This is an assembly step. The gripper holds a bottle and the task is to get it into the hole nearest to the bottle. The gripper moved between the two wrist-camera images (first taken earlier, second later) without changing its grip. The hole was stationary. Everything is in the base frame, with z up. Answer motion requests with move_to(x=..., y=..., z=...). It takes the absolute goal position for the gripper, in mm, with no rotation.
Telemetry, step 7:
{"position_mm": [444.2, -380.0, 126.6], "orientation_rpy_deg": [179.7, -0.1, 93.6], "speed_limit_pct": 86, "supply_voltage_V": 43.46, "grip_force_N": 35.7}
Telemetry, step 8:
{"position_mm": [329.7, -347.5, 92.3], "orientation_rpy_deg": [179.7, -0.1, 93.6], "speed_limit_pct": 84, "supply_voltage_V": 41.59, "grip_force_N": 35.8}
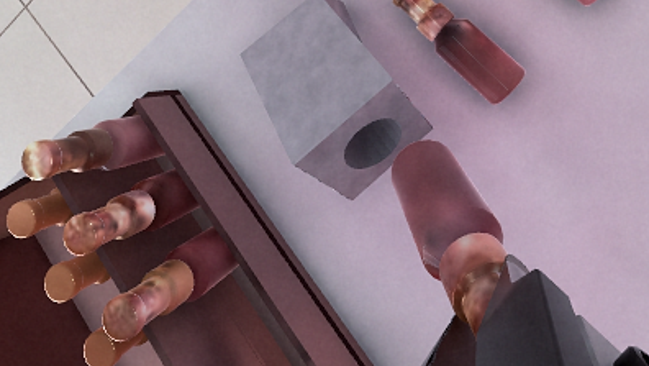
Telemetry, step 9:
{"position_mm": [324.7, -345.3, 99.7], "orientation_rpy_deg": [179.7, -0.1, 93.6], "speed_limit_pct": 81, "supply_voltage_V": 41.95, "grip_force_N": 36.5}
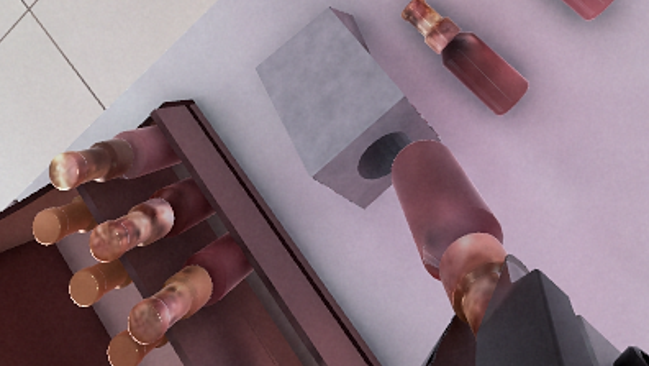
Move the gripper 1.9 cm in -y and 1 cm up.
move_to(x=324.7, y=-364.3, z=109.7)
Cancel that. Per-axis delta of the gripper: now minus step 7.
[-119.5, 34.7, -26.9]
